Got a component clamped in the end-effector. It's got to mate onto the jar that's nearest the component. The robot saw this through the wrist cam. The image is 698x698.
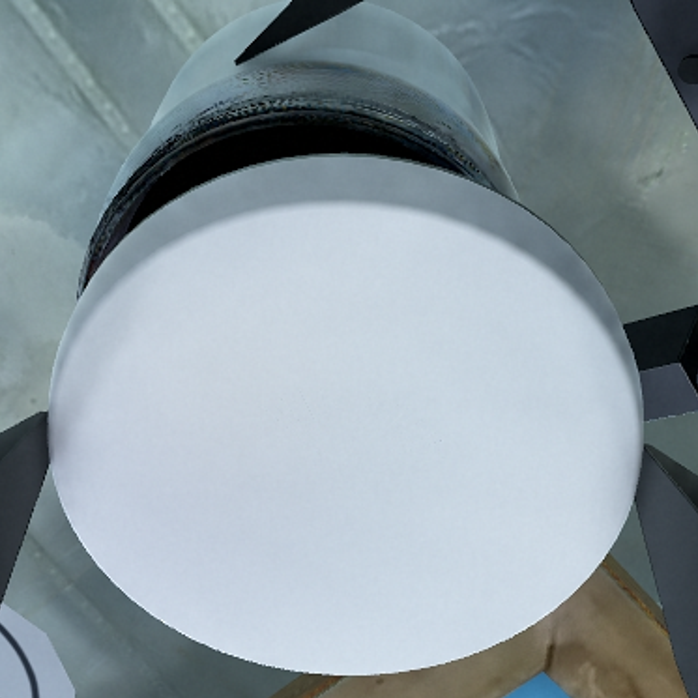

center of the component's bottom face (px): (342, 420)
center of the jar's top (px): (305, 345)
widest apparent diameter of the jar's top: 461 px
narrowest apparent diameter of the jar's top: 424 px
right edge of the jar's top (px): (539, 358)
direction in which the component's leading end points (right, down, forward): [0.06, -0.54, 0.84]
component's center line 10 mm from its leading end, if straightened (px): (341, 451)
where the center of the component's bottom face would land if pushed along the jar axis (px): (344, 325)

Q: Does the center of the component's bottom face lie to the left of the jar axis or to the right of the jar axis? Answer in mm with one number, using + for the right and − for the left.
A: 6.8

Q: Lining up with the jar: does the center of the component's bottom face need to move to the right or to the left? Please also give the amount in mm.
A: left, 6.8 mm

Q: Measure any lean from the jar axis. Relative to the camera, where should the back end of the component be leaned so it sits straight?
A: Toward the camera

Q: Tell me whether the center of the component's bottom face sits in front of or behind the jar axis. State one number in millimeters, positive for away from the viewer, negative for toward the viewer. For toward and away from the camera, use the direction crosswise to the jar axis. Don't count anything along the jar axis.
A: -4.4

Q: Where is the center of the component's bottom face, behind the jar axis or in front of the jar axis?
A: in front
